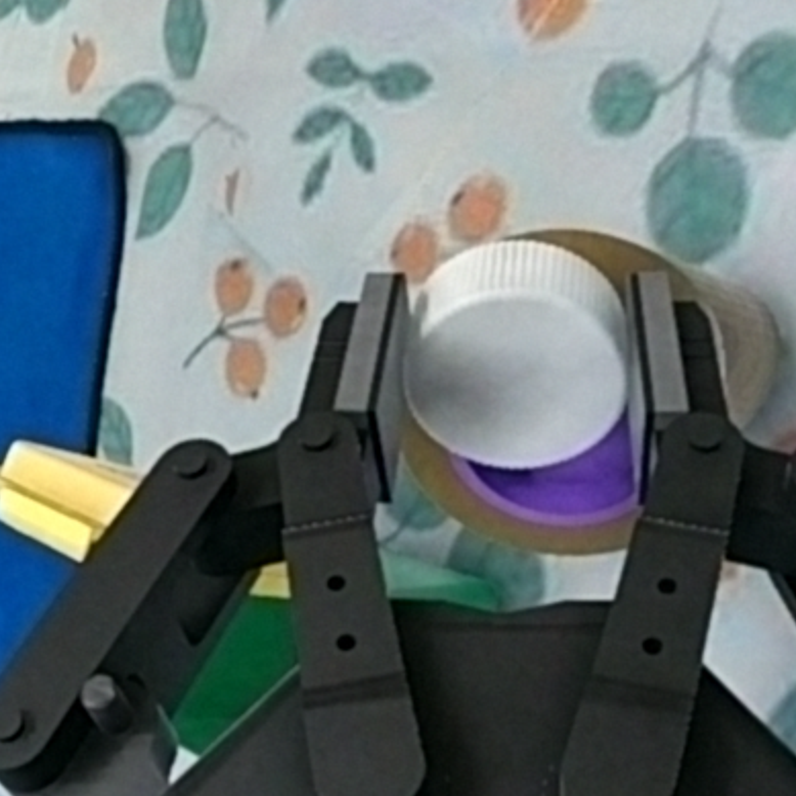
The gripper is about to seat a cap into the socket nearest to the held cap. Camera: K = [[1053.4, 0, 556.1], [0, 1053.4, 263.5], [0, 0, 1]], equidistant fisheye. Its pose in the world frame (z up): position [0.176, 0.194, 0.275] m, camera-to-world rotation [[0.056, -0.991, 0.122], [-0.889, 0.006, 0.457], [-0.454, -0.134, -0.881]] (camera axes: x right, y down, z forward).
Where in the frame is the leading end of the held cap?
(518, 333)
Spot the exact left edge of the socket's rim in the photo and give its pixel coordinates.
(459, 424)
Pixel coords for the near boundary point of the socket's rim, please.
(575, 364)
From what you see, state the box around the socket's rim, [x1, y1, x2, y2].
[459, 362, 659, 515]
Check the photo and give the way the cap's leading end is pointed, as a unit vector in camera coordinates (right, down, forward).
[0.00, -0.53, 0.85]
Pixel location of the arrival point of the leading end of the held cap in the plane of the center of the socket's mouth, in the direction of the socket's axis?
(520, 325)
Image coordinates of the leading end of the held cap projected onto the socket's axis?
(557, 451)
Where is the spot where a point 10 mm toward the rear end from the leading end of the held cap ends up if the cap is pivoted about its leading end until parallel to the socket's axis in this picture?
(511, 364)
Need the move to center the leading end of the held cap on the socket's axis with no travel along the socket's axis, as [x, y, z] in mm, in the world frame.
[-22.8, 0.2, -19.3]
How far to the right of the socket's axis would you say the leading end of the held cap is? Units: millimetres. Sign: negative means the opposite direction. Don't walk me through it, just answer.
-11.8
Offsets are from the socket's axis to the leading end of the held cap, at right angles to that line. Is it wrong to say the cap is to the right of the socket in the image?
Yes
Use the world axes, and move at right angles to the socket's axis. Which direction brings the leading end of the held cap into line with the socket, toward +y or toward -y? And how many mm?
0.2 mm +y
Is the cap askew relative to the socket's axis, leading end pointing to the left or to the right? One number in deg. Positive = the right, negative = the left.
-6
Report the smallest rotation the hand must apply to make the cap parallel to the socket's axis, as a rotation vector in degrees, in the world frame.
[-5, 2, -3]
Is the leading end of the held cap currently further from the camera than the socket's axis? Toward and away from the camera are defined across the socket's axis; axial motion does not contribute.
No
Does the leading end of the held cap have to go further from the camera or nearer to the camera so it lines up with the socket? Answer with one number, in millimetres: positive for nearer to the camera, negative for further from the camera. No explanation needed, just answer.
-27.5
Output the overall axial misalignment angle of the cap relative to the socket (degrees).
6
